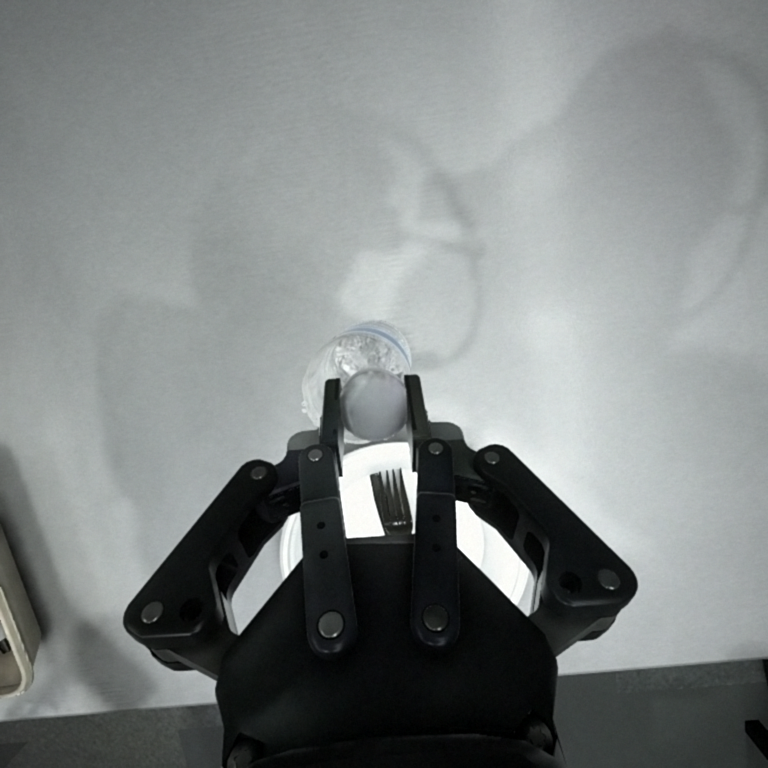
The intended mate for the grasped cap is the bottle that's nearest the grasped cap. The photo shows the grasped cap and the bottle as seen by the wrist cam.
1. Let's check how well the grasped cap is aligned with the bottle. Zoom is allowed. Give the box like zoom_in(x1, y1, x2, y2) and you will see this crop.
zoom_in(310, 320, 470, 480)
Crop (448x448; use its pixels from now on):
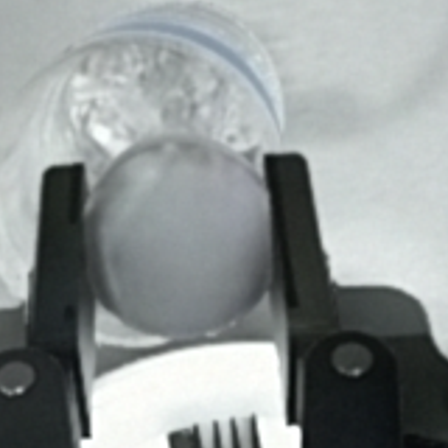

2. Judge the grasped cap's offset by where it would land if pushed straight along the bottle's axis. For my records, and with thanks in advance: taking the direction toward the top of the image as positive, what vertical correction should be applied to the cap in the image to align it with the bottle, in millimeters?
-7 mm

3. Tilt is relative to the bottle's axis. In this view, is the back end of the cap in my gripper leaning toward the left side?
No

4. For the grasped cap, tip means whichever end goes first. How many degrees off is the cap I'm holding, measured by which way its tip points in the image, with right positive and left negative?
-3.6°

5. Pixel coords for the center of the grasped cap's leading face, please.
[179, 226]

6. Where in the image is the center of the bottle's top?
[100, 256]

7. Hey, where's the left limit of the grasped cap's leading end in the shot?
[83, 226]

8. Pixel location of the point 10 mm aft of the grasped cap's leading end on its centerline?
[179, 241]

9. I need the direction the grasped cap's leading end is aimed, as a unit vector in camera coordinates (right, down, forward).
[-0.02, -0.18, 0.98]

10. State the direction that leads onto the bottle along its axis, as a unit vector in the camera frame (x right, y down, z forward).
[0.04, -0.19, 0.98]

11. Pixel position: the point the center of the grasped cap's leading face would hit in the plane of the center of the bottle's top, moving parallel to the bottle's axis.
[182, 215]
